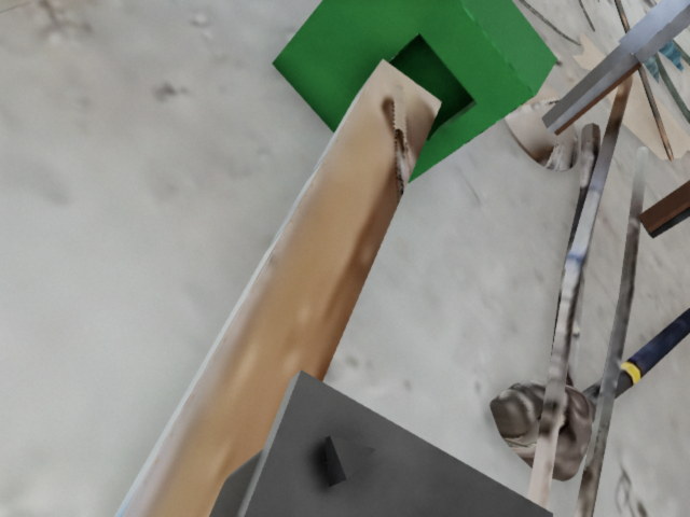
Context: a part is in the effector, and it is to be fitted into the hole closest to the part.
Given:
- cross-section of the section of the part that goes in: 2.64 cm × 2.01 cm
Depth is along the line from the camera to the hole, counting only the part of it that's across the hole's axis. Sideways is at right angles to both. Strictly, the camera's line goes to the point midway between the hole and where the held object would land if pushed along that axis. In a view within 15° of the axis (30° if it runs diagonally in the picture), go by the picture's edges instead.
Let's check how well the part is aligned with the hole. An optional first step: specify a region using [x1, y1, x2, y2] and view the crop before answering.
[210, 0, 530, 320]
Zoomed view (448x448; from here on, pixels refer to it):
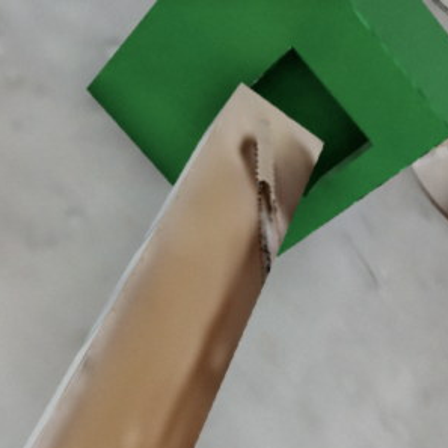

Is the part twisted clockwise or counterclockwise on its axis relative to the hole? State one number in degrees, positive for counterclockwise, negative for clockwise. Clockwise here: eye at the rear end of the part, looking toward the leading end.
8

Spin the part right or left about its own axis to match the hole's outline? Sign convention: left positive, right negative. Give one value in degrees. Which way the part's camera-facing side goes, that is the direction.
-8

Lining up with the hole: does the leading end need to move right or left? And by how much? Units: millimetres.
Right, 5 mm

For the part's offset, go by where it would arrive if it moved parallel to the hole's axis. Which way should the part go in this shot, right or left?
It should go right.

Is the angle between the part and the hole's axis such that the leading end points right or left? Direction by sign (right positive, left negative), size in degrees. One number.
-10

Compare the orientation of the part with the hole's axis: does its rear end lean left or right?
Right

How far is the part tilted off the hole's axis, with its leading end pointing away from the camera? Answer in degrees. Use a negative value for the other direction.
-5

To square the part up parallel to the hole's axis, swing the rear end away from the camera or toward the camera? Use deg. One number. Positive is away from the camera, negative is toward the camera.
-5

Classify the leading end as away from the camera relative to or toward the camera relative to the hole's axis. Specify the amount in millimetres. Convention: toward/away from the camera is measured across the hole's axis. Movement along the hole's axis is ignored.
Away, 5 mm

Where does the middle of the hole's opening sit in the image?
(298, 126)

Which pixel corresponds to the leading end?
(263, 136)

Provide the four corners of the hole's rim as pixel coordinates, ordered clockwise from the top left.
(227, 107), (291, 45), (374, 145), (304, 197)

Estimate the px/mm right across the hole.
3.8

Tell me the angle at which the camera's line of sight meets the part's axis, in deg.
40°

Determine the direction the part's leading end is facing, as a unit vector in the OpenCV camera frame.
[0.38, -0.73, 0.56]

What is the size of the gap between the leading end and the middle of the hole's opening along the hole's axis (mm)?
7 mm

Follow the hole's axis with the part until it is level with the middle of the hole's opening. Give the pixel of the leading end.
(273, 126)
